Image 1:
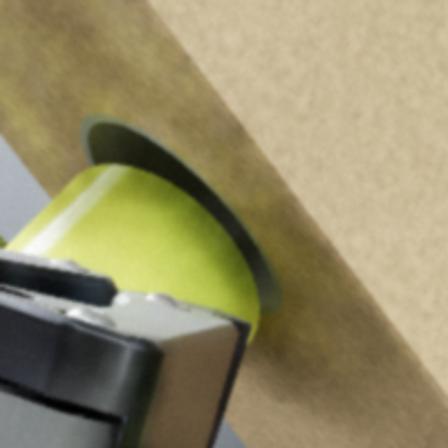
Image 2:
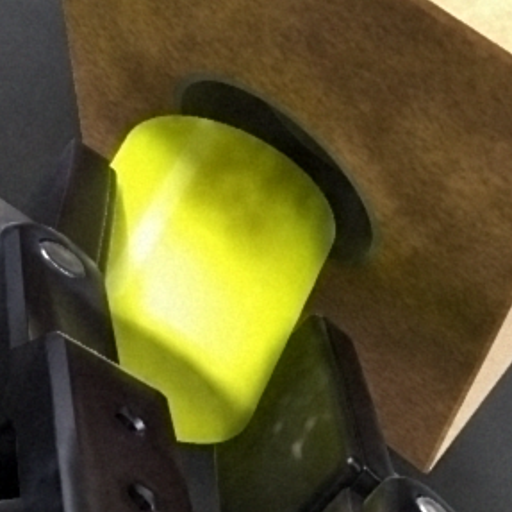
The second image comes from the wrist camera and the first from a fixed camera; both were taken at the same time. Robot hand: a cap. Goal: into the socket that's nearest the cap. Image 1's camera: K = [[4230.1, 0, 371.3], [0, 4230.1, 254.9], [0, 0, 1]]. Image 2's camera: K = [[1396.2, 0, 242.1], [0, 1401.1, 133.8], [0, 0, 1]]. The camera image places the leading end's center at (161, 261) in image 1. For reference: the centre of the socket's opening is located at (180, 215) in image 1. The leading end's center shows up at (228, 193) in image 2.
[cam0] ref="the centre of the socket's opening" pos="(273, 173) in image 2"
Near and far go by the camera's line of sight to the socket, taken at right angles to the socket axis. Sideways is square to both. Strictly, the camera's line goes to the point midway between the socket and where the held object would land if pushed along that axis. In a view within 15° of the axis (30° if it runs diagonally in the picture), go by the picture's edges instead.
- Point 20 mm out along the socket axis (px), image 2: (174, 282)
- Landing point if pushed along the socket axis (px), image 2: (248, 171)
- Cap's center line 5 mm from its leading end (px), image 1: (138, 284)

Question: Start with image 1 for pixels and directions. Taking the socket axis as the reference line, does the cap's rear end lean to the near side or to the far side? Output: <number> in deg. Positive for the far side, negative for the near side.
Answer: -16

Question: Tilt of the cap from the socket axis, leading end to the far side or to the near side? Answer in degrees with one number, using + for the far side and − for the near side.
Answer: 16
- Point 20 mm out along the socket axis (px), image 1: (73, 322)
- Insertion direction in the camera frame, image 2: [0.63, -0.67, 0.40]
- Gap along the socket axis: 4 mm
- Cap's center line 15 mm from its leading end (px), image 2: (180, 283)
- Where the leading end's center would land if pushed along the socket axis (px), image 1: (184, 238)

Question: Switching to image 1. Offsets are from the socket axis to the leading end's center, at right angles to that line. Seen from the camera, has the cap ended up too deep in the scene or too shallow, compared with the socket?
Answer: Too deep

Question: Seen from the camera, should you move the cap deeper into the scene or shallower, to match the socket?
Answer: Shallower

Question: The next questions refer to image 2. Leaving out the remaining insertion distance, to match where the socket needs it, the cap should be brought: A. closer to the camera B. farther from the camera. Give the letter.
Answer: A

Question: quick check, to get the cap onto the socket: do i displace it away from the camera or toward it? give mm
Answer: toward the camera, 5 mm
